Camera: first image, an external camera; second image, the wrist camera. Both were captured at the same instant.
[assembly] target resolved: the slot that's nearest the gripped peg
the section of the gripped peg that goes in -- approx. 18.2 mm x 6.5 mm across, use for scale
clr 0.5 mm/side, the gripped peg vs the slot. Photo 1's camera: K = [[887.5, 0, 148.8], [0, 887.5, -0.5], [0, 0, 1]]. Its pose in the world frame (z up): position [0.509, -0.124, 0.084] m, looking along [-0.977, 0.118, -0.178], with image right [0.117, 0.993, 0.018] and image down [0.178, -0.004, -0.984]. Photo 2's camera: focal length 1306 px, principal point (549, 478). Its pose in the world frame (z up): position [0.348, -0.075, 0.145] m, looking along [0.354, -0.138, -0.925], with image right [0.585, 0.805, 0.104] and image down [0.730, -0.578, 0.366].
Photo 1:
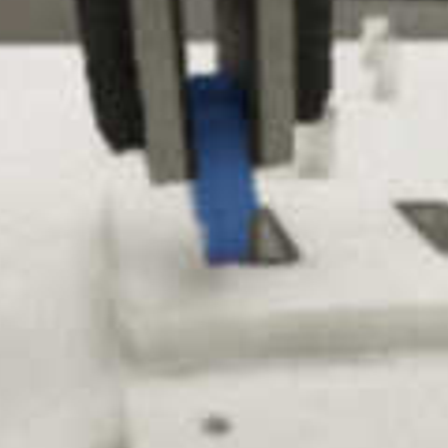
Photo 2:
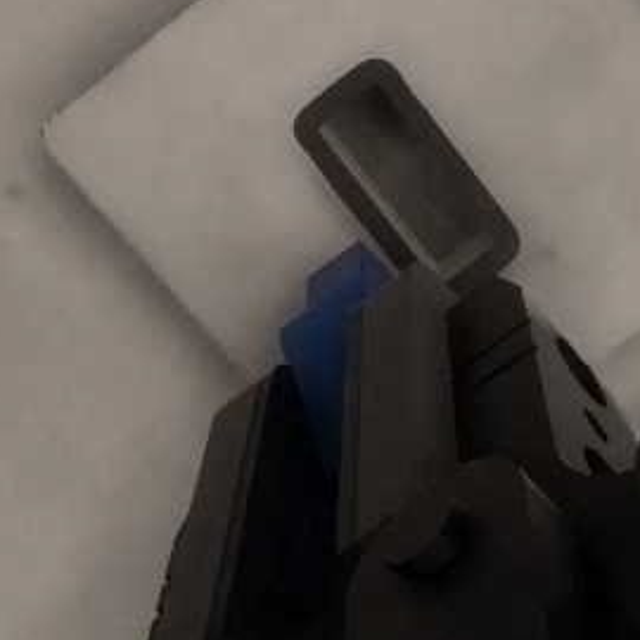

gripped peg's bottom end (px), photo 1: (215, 228)
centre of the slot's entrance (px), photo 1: (253, 233)
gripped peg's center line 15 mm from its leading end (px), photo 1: (211, 152)
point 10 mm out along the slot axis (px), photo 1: (256, 179)
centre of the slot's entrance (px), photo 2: (409, 187)
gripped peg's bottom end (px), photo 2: (394, 323)
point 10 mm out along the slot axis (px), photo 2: (410, 205)
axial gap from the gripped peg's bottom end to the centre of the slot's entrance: 5 mm
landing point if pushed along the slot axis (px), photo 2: (395, 310)
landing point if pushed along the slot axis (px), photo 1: (214, 257)
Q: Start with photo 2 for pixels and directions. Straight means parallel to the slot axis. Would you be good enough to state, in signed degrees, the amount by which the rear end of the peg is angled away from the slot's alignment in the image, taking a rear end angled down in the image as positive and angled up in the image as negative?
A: +15°
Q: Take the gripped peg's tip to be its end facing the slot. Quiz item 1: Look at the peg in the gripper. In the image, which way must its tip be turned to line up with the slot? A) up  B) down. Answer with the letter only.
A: B
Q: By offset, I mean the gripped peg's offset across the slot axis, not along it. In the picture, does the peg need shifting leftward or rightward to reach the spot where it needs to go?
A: It needs shifting rightward.
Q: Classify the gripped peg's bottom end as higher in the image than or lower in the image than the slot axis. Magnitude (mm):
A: 12 mm lower
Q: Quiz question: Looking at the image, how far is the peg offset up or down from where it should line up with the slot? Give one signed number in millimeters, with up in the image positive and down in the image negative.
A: -12 mm
